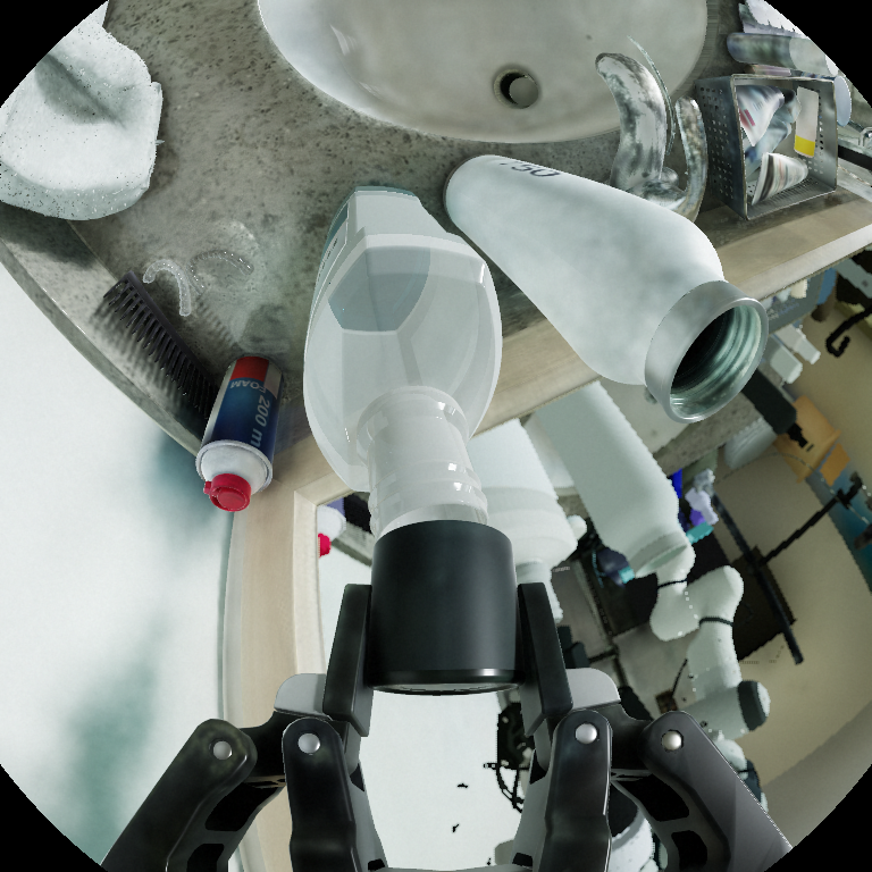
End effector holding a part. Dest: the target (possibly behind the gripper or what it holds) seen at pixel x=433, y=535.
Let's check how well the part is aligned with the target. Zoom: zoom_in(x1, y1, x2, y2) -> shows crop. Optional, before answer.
zoom_in(350, 420, 650, 720)
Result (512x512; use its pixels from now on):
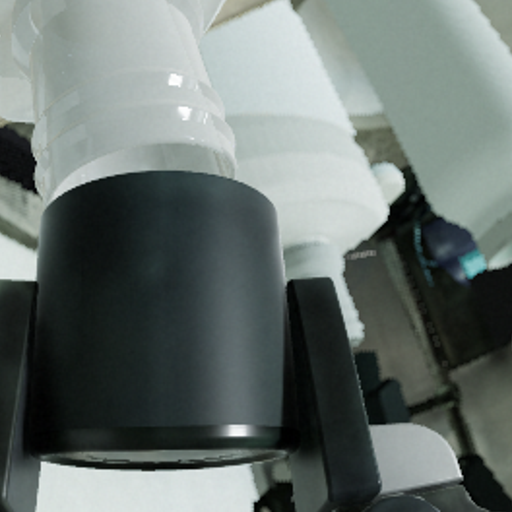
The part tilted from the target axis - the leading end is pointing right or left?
Right
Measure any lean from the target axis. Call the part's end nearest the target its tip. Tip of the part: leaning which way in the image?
Right
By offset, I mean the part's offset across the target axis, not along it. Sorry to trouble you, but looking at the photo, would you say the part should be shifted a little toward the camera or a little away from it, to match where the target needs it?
toward
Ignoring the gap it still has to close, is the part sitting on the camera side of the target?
No
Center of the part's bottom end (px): (159, 228)
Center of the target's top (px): (142, 196)
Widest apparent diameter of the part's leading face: 237 px
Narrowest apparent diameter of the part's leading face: 103 px
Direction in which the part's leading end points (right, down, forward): [-0.01, -0.72, 0.69]
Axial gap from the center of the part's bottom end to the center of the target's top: 5 mm
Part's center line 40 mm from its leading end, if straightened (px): (214, 451)
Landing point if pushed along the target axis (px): (153, 204)
